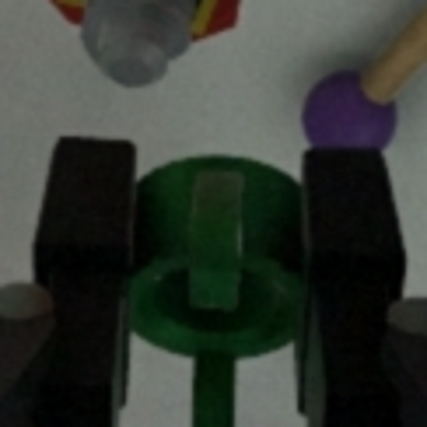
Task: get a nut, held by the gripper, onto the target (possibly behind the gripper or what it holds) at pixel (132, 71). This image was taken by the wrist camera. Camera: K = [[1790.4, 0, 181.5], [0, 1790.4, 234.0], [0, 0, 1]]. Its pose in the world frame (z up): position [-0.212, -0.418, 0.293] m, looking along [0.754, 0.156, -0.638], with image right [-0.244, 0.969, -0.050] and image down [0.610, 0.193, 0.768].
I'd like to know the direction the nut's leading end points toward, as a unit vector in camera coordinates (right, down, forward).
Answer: [0.05, -0.81, 0.59]
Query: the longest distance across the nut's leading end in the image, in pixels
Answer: 192
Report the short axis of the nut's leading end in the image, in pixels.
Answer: 114
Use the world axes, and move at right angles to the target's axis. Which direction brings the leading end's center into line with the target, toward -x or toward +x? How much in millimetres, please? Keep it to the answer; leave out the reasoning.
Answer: 2 mm -x
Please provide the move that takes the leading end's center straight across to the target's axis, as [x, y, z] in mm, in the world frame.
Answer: [-1.8, -9.8, 0.0]
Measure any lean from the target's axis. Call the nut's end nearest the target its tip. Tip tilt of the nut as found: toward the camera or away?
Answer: As found, the tip is tilted 4° toward the camera.
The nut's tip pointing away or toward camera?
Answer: toward
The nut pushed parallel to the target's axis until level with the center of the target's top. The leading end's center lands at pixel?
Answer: (225, 105)
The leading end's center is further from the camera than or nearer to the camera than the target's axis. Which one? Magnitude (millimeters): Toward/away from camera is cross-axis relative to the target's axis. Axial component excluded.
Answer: 4 mm further
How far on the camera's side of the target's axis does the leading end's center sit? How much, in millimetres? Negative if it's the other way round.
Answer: -4
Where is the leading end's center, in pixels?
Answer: (220, 211)
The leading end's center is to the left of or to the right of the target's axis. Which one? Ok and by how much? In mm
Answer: 9 mm right
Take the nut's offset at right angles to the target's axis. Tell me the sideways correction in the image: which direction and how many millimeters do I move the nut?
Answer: Left, 9 mm
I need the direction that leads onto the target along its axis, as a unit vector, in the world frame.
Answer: [0.00, 0.00, -1.00]
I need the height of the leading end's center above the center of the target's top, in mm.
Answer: 14
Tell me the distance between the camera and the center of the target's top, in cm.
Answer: 17.4 cm
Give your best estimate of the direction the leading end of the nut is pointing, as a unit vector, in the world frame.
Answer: [-0.06, -0.02, -1.00]
